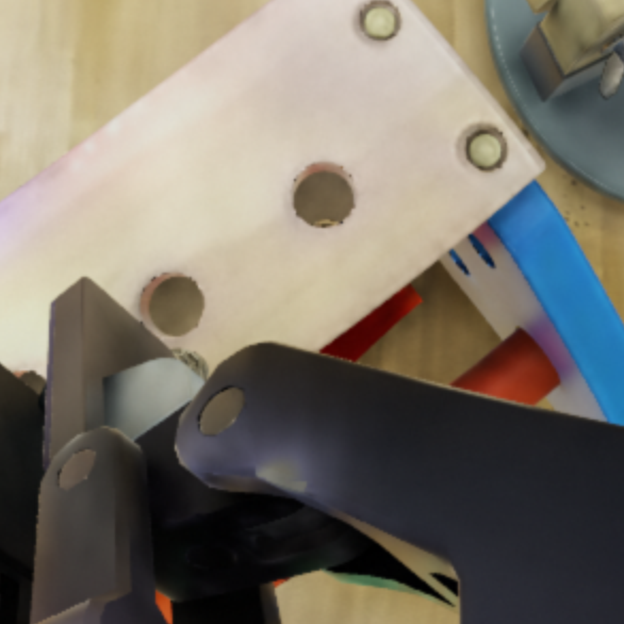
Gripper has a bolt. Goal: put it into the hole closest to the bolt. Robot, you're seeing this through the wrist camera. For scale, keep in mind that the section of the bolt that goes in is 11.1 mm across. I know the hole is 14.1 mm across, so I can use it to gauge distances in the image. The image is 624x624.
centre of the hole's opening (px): [171, 305]
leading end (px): [190, 370]
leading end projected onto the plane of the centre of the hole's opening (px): [194, 369]
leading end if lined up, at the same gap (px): [166, 304]

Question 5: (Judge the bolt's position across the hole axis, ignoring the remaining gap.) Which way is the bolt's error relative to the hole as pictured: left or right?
Right

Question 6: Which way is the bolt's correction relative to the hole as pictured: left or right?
Left

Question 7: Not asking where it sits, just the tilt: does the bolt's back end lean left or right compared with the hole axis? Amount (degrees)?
Hard to tell from this view: somewhere between 46° left and 13° right. I'd look again from closer, or from another side.

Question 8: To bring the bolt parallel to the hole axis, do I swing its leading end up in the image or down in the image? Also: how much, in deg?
Hard to tell from this view: somewhere between 9° up and 49° down. I'd look again from closer, or from another side.

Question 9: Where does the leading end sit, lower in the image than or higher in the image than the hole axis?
lower

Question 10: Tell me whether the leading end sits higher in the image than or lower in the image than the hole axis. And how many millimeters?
14.2 mm lower
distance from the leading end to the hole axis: 15.0 mm
